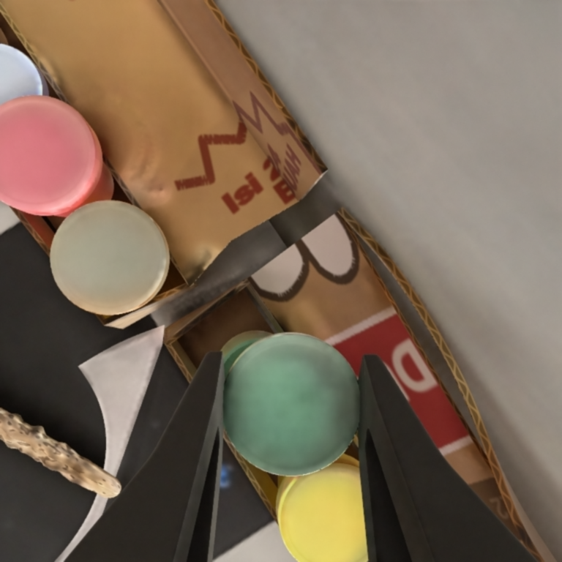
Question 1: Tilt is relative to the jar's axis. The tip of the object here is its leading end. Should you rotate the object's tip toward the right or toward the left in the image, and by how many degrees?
Toward the left, 4°

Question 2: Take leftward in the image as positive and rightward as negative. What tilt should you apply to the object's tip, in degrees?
4°

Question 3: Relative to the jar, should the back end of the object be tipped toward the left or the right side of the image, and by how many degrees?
Toward the right side, 4 degrees

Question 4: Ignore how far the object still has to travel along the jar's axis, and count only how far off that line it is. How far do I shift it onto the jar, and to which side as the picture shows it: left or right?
4.8 mm to the left

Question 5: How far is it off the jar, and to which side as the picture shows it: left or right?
4.8 mm to the right

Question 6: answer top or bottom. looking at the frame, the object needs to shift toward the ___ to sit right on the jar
bottom

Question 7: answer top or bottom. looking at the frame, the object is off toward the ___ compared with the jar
top

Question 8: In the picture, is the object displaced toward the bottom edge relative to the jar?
No
